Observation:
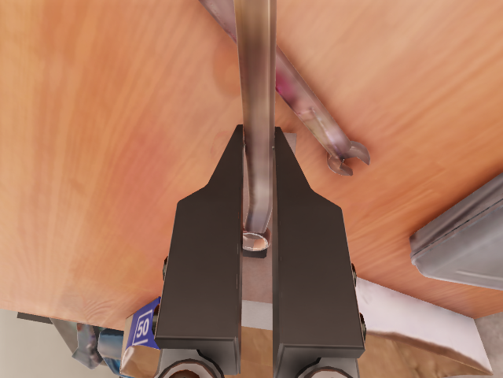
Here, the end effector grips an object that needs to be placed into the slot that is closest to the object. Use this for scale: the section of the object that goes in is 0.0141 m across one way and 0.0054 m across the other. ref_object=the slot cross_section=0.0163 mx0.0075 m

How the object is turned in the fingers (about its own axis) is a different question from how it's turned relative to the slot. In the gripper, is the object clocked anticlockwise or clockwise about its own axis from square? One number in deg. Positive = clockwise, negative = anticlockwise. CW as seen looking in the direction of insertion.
+7
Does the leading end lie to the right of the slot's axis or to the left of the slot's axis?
Right
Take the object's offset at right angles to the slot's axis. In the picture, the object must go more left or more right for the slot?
More left
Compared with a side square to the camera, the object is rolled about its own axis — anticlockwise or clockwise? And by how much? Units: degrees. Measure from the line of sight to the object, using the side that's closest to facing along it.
Clockwise, 11 degrees
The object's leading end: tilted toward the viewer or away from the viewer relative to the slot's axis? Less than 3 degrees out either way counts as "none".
none
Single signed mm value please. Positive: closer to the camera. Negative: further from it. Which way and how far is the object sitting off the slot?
4.9
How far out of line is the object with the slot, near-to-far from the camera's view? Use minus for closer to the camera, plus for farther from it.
-4.9 mm
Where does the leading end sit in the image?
[252, 246]
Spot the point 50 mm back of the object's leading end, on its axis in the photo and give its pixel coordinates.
[247, 159]
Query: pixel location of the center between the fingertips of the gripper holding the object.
[259, 131]
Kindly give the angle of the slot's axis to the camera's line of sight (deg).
29 degrees
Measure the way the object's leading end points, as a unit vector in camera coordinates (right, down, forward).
[0.03, 0.62, 0.78]
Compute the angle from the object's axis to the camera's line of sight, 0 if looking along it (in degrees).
29 degrees
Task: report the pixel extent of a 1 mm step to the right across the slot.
2.3
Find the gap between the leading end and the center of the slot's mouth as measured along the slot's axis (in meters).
0.0109 m
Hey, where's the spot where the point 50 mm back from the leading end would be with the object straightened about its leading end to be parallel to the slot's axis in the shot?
[247, 160]
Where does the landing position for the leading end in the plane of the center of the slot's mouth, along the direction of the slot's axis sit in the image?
[253, 259]
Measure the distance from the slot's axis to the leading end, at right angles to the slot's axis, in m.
0.0053 m
